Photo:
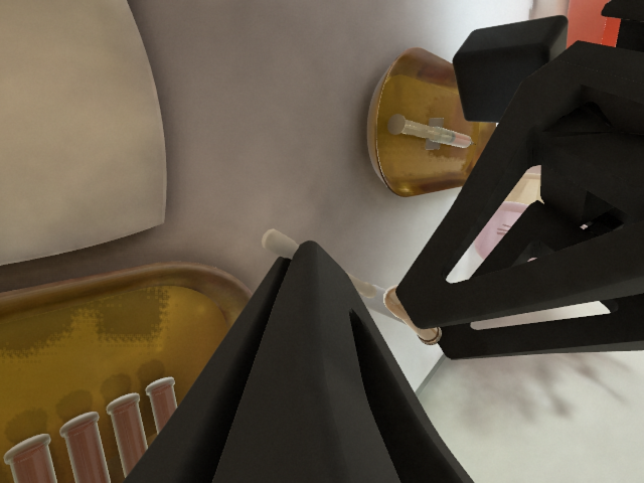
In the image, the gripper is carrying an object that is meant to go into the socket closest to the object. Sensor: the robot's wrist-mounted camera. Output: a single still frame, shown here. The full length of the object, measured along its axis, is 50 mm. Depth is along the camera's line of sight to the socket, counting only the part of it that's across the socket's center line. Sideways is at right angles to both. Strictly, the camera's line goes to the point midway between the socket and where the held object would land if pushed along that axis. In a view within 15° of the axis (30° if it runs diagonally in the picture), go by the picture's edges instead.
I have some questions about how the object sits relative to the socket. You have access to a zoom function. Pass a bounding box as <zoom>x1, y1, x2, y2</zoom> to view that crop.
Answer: <zoom>310, 230, 420, 340</zoom>
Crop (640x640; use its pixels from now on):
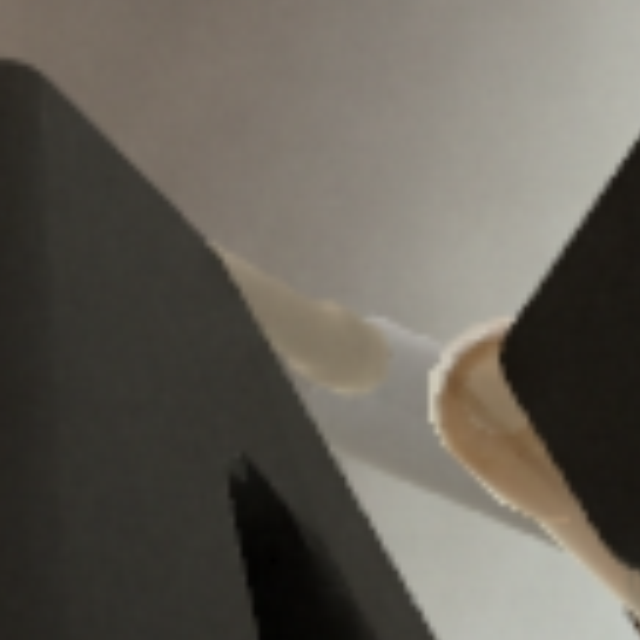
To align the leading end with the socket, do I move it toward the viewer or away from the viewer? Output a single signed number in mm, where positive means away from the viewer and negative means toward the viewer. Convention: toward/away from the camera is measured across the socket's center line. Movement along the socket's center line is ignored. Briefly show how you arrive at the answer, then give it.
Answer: Leading end at (355, 357), socket at (505, 393)
Gap along the axis ≈ 10.0 mm
Pushed straight in, it lands at (433, 425)
Its miss has a component of 32.3 px away from the viewer
Scale that way ≈ 15.88 px/mm
Offset = 32.3 / 15.88 = 2.0 mm
=> -2.0
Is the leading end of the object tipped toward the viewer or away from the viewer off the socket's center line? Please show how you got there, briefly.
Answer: If it were straight, the object would be seen about 35° from end-on
It's seen about 22° from end-on
Its rear end leans 35 - 22 = 13° toward the viewer, so its leading end points away from the viewer
=> away
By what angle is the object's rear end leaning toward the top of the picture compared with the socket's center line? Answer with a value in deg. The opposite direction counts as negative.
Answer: -5
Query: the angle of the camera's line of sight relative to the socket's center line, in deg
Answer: 31 degrees
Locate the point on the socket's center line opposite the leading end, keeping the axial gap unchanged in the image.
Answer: (431, 322)
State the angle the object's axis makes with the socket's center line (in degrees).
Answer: 14 degrees
